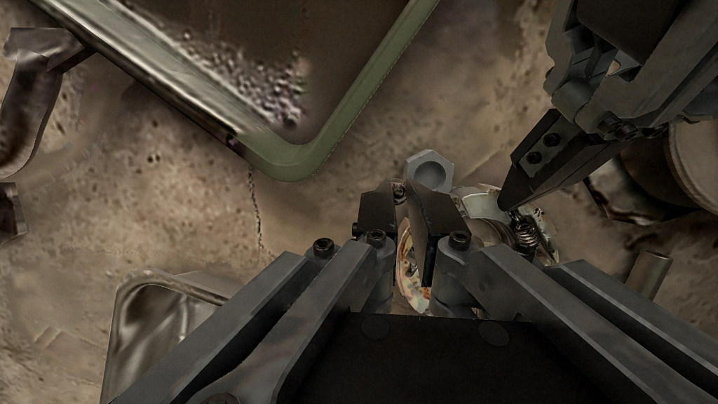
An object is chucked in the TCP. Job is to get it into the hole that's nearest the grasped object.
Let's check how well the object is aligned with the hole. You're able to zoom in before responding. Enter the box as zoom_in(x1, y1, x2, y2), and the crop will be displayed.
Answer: zoom_in(310, 90, 470, 250)
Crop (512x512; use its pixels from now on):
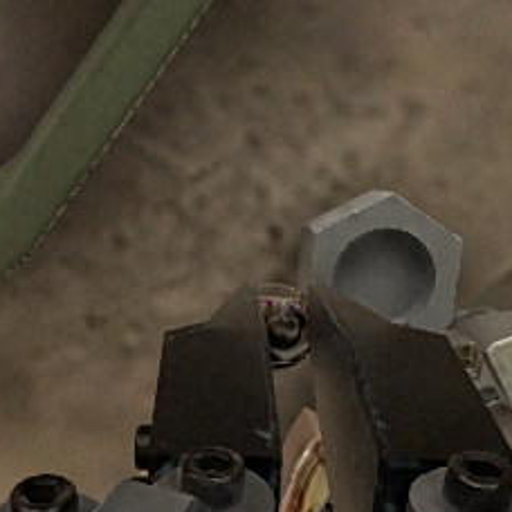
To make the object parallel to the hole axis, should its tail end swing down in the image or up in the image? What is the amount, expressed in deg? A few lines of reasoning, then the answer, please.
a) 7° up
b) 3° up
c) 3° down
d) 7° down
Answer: Leading end at (273, 327)
10 mm back along its center line: (283, 332)
If it were straight, that would be at (278, 339)
The difference has a component of 7.3 px up in the image
At about 6.34 px/mm, that's 7.3 / 6.34 = 1.2 mm
Its tail end leans asin(1.2 / 10) = 7° that way, so its leading end points down in the image
Answer: d
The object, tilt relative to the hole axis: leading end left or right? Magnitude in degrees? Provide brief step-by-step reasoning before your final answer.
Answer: Leading end at (273, 327)
10 mm back along its center line: (283, 332)
If it were straight, that would be at (278, 339)
The difference has a component of 4.9 px right
At about 6.51 px/mm, that's 4.9 / 6.51 = 0.8 mm
Its tail end leans asin(0.8 / 10) = 5° that way, so its leading end points left
Answer: Left, 5°
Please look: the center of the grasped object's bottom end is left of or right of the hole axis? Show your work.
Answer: Leading end at (273, 327), hole at (383, 279)
Gap along the axis ≈ 19.2 mm
Pushed straight in, it lands at (265, 307)
Its miss has a component of 116.8 px left
Scale that way ≈ 5.39 px/mm
Offset = 116.8 / 5.39 = 21.7 mm
Answer: Left
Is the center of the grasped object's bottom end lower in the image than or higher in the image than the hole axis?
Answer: Lower
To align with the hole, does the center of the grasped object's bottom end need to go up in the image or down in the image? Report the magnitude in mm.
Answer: Up, 5.6 mm
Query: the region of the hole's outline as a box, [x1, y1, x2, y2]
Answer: [332, 228, 435, 328]
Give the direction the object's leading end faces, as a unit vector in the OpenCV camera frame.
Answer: [-0.02, -0.12, 0.99]
